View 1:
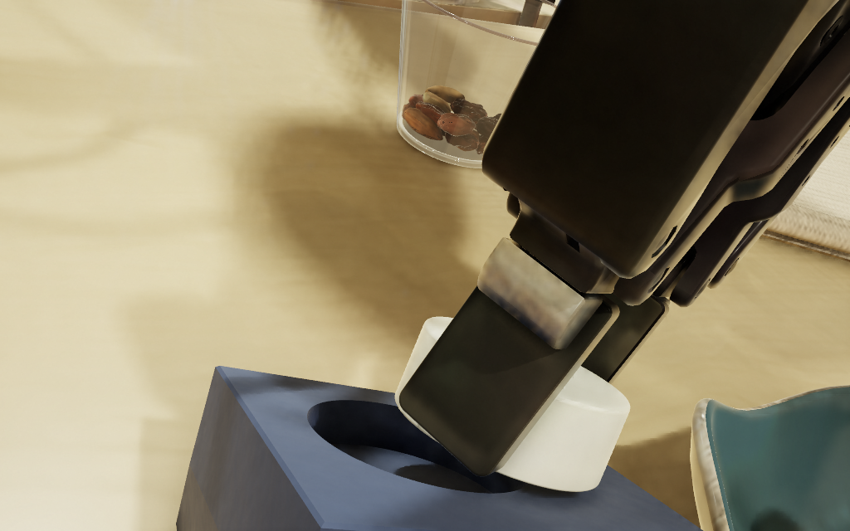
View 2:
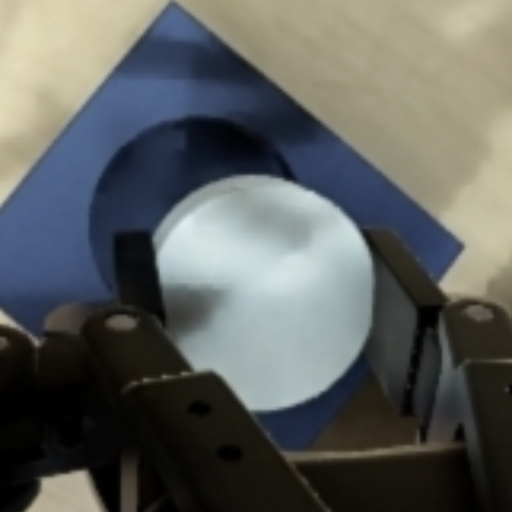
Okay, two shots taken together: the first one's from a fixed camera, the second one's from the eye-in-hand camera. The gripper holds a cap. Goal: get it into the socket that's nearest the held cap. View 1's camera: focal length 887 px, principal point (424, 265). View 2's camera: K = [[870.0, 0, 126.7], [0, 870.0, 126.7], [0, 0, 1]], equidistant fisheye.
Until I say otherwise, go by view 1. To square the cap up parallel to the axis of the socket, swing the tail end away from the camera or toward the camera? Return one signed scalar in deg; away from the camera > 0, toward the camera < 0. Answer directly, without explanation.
1
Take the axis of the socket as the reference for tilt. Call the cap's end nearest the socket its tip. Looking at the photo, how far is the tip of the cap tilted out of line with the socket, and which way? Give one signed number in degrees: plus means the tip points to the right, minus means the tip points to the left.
-6°
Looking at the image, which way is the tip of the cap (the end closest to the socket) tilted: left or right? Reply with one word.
left
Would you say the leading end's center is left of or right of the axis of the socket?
Right
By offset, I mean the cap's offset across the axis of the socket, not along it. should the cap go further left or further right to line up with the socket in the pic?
further left
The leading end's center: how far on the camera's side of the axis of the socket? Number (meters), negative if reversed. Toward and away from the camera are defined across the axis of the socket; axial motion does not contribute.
-0.0057
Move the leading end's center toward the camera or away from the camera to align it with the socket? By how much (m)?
Toward, 0.0057 m
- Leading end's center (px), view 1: (496, 435)
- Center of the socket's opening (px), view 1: (419, 442)
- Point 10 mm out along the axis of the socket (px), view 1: (433, 394)
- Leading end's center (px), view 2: (249, 283)
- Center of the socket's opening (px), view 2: (198, 225)
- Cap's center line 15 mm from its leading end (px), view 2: (263, 299)
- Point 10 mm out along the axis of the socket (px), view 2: (204, 227)
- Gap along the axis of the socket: 0.0044 m
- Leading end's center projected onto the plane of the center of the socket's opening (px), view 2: (246, 281)
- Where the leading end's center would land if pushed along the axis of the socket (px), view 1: (490, 456)
